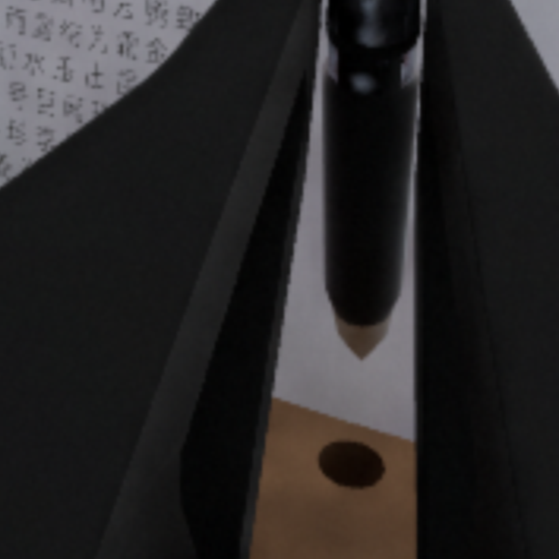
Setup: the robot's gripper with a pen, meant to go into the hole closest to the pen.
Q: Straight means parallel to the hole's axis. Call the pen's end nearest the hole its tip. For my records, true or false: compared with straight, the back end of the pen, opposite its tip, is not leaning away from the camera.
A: True

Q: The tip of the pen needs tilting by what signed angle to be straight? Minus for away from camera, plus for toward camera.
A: +17°

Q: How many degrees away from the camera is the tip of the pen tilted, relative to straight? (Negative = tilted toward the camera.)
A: 17°

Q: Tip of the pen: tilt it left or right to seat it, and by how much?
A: Left by 7°

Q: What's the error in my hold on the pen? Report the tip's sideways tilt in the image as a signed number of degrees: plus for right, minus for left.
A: 7°

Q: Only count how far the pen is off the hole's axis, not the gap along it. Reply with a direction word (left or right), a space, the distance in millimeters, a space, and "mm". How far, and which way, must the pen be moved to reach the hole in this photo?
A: right 2.5 mm

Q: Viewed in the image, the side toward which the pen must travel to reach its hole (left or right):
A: Right

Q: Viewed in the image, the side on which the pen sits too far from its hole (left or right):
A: Left
